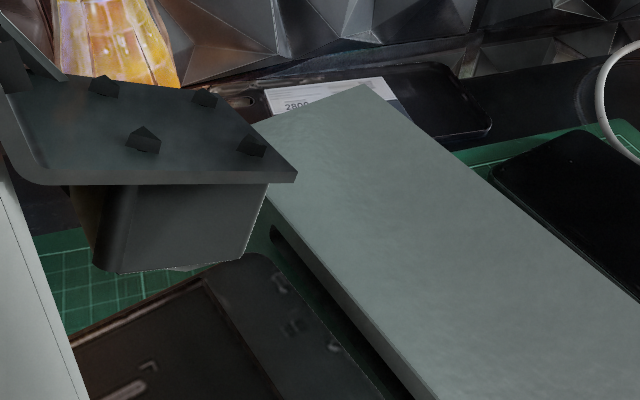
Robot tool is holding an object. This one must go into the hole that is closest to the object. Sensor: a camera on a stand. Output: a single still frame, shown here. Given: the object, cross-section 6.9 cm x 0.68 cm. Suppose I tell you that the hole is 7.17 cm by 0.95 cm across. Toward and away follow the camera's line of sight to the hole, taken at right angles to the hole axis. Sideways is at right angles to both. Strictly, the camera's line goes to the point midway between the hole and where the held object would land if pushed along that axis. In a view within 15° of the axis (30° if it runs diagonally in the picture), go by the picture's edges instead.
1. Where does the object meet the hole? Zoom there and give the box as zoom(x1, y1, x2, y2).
zoom(160, 70, 490, 400)
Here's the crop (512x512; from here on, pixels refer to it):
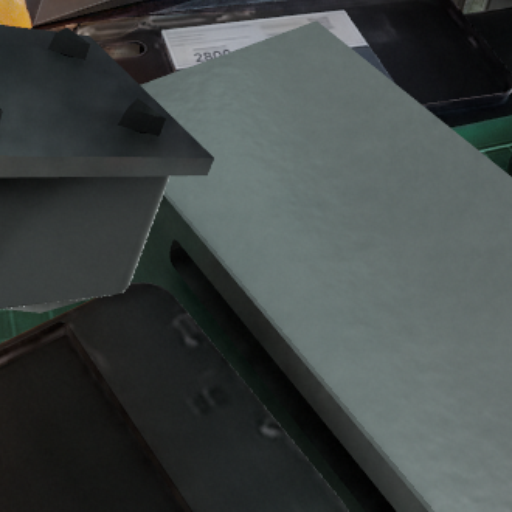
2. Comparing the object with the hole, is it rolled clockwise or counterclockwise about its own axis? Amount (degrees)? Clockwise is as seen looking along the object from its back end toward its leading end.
counterclockwise, 5°
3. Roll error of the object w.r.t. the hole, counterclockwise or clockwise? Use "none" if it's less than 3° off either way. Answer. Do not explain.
counterclockwise
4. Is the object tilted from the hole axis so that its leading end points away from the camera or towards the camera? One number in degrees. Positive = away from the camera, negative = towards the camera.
0
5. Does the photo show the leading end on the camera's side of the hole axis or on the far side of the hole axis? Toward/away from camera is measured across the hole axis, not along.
far side
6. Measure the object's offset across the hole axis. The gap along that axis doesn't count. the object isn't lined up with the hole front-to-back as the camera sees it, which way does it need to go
forward, toward the camera
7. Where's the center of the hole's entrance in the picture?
[278, 383]
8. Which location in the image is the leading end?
[254, 393]
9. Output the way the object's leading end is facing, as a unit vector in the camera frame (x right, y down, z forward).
[0.82, -0.39, 0.42]
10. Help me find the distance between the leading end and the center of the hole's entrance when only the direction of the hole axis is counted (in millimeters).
3 mm
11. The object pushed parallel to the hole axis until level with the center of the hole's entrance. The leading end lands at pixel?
[266, 386]
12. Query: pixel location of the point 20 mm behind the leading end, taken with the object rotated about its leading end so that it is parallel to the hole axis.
[156, 452]
